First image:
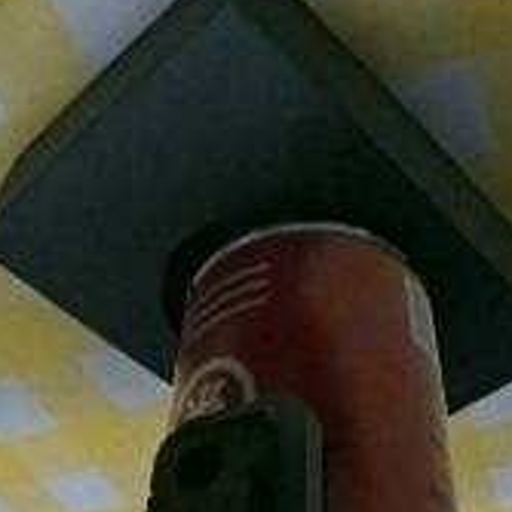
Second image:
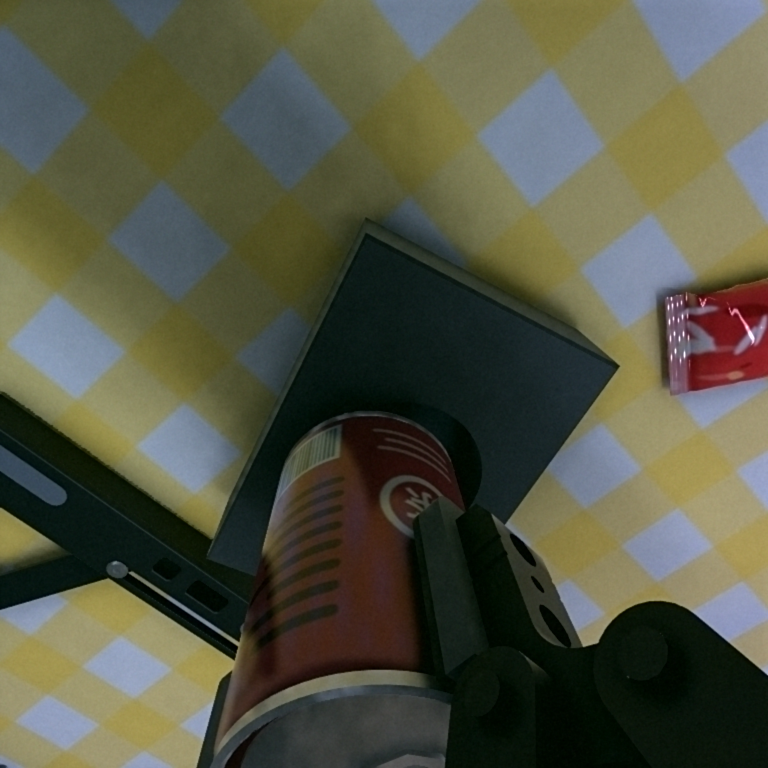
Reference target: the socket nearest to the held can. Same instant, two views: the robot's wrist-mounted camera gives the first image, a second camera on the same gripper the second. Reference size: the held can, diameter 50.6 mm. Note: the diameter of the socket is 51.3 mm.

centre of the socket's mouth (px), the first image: [272, 302]
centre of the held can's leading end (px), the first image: [307, 314]
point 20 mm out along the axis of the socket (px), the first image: [269, 367]
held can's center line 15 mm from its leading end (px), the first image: [307, 367]
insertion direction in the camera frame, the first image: [0.03, -0.63, 0.78]
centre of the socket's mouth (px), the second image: [401, 475]
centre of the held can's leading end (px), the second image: [368, 486]
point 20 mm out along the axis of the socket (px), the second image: [405, 514]
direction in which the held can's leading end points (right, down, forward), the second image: [-0.04, -0.39, 0.92]
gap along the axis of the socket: 12.4 mm
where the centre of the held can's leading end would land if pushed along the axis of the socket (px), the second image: [368, 463]
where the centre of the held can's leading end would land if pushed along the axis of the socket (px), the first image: [308, 275]

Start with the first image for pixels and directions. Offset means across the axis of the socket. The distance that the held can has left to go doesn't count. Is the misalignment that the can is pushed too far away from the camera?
No

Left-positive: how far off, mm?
-7.7 mm

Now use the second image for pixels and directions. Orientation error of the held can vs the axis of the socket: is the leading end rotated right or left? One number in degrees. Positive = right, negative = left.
-0.3

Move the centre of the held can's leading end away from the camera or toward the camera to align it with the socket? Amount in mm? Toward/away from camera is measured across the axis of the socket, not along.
away, 5.2 mm
